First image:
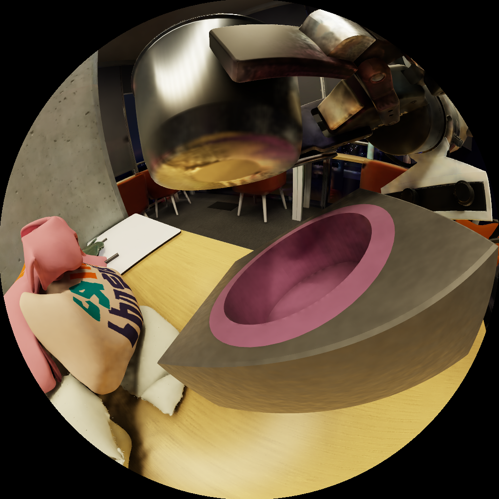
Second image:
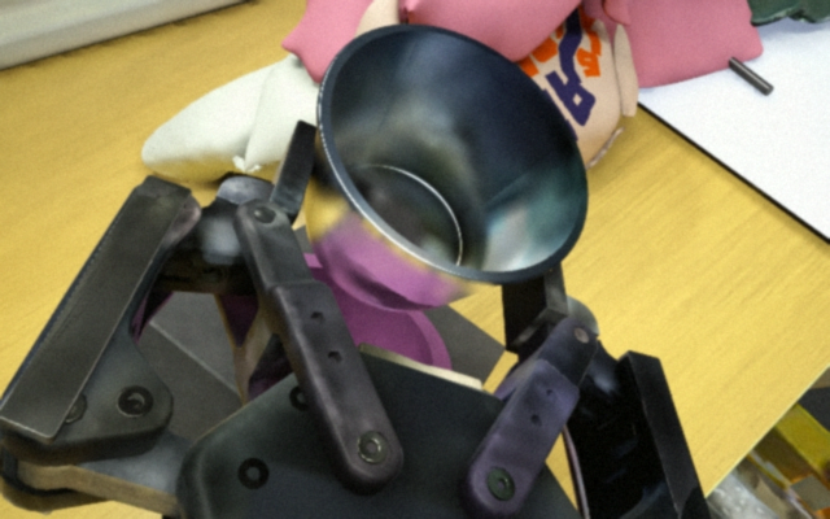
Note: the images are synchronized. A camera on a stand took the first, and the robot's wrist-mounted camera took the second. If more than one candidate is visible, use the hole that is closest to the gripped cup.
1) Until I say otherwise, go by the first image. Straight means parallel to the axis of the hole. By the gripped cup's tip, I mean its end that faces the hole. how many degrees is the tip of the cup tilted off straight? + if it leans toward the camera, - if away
+5.2°
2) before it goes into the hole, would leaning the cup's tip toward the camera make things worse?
yes
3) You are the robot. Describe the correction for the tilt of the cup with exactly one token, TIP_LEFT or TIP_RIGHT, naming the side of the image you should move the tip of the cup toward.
TIP_RIGHT
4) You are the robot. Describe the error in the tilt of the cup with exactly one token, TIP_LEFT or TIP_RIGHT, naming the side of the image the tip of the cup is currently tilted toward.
TIP_LEFT
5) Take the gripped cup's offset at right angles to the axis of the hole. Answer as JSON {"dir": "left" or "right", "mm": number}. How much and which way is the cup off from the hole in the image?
{"dir": "left", "mm": 1.2}
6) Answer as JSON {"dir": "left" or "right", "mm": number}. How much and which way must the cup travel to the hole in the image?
{"dir": "right", "mm": 1.2}
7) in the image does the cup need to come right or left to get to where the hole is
right
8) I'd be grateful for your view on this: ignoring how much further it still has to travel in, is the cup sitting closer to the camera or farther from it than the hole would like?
closer
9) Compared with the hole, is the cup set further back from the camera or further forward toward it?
Further forward
